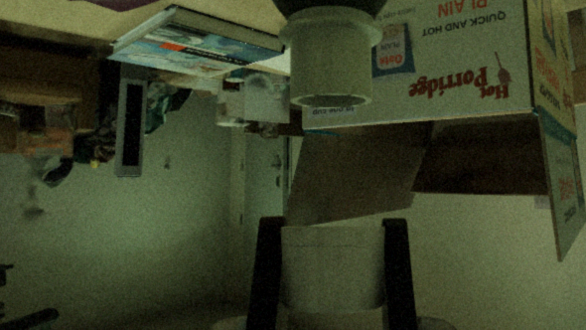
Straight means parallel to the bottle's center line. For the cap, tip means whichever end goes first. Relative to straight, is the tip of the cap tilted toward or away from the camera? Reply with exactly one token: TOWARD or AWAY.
AWAY
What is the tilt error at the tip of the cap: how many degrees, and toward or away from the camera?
7° away from the camera
